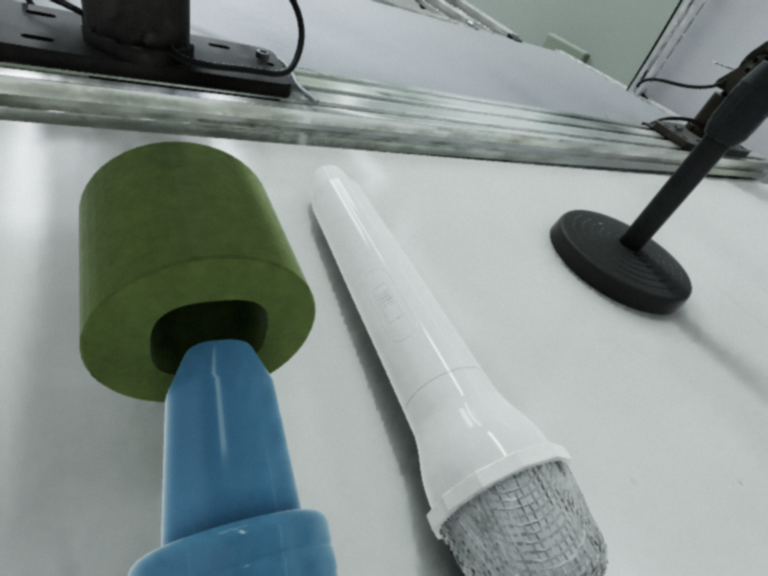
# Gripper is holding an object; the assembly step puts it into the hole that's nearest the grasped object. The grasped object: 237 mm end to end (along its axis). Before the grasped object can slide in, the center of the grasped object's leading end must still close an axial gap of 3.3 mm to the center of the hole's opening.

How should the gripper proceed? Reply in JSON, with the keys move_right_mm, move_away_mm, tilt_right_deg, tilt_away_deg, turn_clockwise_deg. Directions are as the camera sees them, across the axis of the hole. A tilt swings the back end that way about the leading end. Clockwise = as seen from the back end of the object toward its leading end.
{"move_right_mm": -0.2, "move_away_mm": -2.6, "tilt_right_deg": 7, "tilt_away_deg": -8, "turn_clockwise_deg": 0}
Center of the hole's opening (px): (212, 339)
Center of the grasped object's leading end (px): (217, 357)
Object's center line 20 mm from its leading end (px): (226, 450)
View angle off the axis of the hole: 52°
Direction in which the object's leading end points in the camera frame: [-0.28, -0.81, 0.52]
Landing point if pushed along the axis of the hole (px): (214, 346)
